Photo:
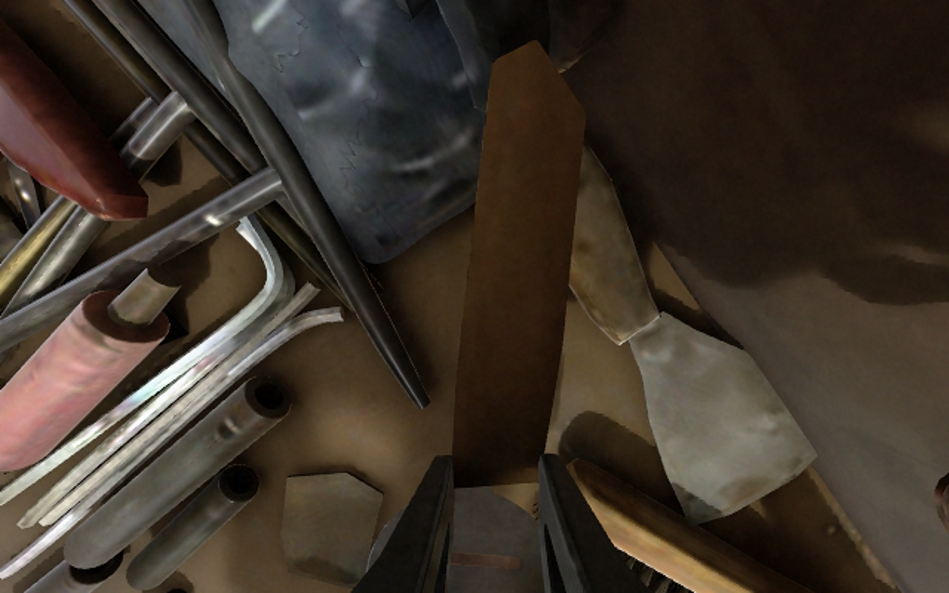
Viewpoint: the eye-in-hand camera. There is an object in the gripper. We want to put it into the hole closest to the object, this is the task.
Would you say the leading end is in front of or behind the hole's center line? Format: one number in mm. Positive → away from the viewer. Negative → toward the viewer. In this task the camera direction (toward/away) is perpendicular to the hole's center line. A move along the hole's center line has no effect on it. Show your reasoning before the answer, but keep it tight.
Leading end at (494, 484), hole at (465, 559)
Gap along the axis ≈ 24.5 mm
Pushed straight in, it lands at (488, 555)
Its miss has a component of 6.2 px away from the viewer
Scale that way ≈ 3.23 px/mm
Offset = 6.2 / 3.23 = 1.9 mm
=> 1.9
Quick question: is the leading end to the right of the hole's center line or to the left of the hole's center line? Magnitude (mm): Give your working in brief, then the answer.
Leading end at (494, 484), hole at (465, 559)
Gap along the axis ≈ 24.5 mm
Pushed straight in, it lands at (488, 555)
Its miss has a component of 22.7 px to the right
Scale that way ≈ 3.43 px/mm
Offset = 22.7 / 3.43 = 6.6 mm
=> 6.6 mm right
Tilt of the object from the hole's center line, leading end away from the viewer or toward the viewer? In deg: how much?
15° away
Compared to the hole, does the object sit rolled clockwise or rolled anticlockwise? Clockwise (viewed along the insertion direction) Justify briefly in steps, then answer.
Across its leading end, its midline runs from (450, 486) to (538, 483)
Matched to the hole, that would run from (450, 481) to (539, 487)
So it's rolled about 6° anticlockwise
=> anticlockwise
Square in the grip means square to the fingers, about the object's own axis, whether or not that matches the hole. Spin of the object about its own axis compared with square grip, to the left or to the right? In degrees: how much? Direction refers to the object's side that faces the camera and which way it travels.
6° right
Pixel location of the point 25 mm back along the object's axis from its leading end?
(501, 420)
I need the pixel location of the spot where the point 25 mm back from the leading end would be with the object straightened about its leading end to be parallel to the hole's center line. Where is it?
(501, 403)
